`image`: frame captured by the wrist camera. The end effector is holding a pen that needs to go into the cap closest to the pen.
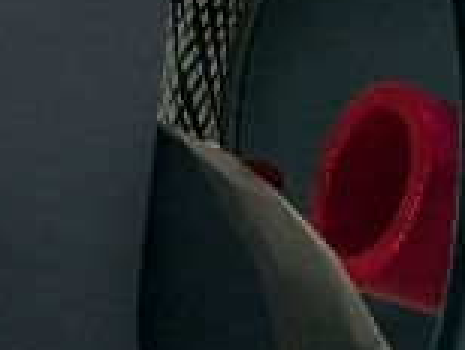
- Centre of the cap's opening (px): (364, 180)
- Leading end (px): (276, 184)
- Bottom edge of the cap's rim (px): (341, 255)
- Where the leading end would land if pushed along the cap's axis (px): (314, 198)
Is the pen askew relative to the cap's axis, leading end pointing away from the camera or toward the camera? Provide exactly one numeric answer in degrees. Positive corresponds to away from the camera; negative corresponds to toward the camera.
18
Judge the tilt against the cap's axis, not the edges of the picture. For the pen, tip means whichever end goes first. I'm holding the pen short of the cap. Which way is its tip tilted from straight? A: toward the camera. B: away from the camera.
B
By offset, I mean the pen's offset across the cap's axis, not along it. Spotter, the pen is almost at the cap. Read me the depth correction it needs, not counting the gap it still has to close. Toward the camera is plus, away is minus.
+6.9 mm
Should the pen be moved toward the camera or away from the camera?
toward the camera
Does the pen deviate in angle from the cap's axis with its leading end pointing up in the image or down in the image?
Up
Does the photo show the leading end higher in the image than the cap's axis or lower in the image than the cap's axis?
Lower
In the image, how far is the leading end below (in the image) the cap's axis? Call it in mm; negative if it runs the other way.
2.7
